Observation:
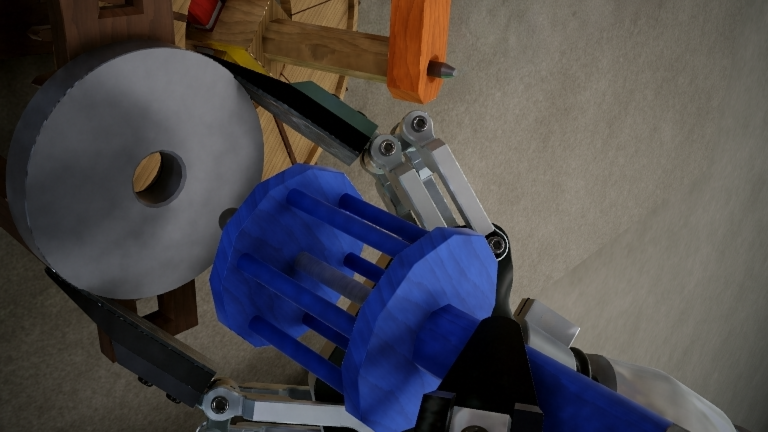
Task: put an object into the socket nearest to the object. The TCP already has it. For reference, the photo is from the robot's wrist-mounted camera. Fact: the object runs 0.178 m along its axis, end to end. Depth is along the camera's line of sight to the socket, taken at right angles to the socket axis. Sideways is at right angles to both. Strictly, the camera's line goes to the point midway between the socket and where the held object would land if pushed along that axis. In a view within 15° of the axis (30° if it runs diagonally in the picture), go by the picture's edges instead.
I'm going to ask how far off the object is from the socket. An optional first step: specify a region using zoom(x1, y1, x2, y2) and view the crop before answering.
zoom(60, 70, 300, 310)
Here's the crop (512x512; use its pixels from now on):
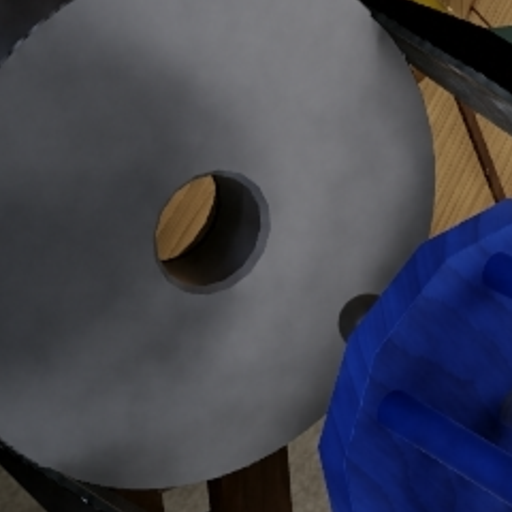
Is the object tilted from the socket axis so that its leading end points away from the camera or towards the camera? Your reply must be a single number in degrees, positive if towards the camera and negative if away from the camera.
3
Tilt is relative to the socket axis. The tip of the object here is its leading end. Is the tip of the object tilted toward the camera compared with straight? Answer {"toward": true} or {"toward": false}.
{"toward": true}
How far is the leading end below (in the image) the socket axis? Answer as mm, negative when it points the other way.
0.2
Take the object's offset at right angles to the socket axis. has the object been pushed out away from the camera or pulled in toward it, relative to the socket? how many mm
pushed out away from the camera, 2.7 mm
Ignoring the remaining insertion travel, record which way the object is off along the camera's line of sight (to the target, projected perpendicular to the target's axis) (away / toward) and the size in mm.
Away, 2.7 mm
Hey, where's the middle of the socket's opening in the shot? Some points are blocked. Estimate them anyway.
[213, 232]
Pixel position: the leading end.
[350, 312]
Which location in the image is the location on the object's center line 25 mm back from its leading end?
[475, 384]
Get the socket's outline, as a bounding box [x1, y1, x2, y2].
[158, 174, 265, 289]
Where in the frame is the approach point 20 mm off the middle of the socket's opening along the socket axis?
[291, 277]
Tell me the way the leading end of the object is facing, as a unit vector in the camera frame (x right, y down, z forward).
[-0.74, -0.35, 0.57]
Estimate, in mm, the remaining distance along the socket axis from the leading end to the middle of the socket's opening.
30.7 mm
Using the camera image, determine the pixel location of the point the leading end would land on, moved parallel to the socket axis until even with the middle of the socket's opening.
[226, 241]
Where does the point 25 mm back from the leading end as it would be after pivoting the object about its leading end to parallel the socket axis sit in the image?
[469, 380]
